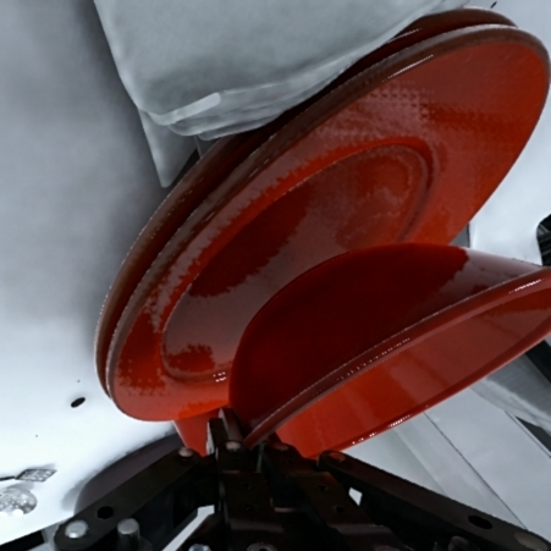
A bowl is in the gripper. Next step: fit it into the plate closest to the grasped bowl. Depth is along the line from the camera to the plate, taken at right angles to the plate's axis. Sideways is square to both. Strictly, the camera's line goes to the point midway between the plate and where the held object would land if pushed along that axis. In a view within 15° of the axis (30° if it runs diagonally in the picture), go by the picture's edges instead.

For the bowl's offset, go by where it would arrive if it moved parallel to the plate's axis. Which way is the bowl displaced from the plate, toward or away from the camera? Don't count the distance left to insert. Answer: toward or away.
toward

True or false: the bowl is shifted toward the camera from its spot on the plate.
True

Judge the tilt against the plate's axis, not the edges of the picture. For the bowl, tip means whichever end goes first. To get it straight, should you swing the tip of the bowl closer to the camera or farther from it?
closer

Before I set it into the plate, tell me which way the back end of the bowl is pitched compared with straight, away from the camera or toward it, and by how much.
Toward the camera by 9°
